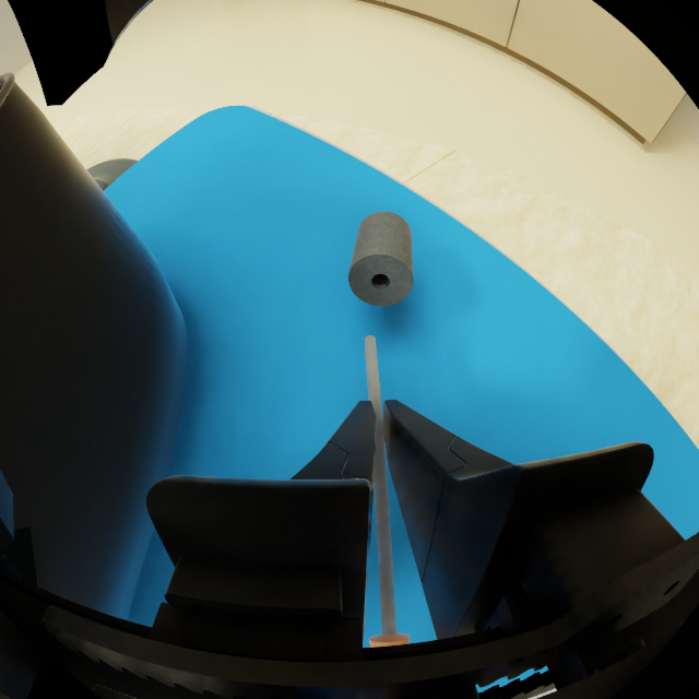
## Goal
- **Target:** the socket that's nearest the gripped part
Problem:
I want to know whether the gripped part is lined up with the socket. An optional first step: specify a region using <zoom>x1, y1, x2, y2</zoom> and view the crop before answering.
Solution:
<zoom>300, 260, 480, 440</zoom>
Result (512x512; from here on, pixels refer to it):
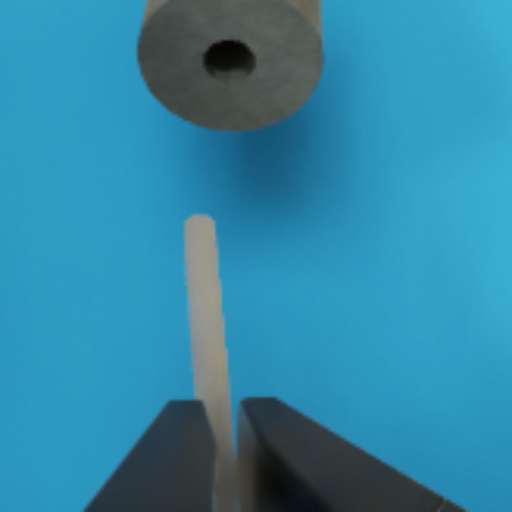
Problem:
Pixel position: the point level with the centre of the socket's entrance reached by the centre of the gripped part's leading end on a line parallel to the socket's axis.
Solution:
(211, 104)
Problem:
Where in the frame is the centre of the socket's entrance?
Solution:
(229, 61)
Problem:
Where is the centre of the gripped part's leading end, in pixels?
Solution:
(198, 221)
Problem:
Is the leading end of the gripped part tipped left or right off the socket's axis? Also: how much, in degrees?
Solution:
Left, 9°
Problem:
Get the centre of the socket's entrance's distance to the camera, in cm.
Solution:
14.7 cm
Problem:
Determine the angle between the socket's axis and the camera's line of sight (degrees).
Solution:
36°
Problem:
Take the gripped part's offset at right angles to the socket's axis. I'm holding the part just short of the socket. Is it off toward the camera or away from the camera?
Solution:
It's off away from the camera.
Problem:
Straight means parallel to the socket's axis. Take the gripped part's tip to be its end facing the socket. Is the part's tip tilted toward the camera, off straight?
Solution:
Yes.
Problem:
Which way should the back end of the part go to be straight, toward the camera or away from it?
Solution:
Toward the camera, by 10°.
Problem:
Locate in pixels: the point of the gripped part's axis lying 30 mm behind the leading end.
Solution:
(214, 429)
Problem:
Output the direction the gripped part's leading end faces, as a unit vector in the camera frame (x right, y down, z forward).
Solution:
[-0.04, -0.84, 0.54]
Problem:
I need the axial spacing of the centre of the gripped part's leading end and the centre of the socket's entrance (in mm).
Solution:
25 mm
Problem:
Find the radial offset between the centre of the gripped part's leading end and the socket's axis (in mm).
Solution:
9 mm
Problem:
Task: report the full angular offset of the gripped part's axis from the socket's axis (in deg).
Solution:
14°
